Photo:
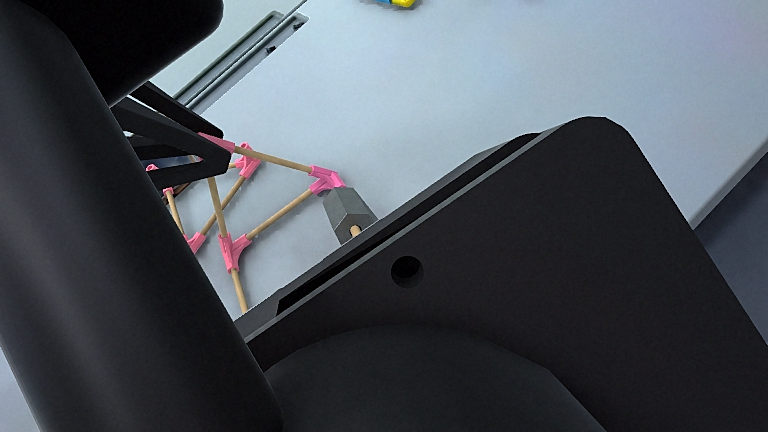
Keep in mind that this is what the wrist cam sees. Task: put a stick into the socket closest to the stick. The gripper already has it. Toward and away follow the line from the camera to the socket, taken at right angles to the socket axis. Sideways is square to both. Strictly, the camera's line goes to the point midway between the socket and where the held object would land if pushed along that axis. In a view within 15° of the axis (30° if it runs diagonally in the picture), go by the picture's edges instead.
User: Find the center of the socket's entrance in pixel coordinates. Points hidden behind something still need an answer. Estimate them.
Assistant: (355, 231)

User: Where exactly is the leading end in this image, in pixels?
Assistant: (354, 229)

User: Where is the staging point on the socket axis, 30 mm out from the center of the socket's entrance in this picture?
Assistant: (370, 261)

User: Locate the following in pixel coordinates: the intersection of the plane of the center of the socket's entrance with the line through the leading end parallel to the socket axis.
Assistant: (353, 226)

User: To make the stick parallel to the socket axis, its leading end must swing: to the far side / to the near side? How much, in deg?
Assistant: Hard to tell from this view: somewhere between 2.0° to the near side and 46.0° to the far side. I'd look again from closer, or from another side.

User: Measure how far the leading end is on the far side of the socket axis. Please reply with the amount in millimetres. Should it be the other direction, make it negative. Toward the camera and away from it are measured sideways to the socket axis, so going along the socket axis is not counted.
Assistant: -2.9

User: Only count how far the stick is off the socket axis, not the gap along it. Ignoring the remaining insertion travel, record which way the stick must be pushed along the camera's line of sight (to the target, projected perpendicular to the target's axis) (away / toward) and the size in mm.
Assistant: Away, 2.9 mm

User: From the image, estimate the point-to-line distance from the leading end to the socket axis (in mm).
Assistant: 2.9 mm
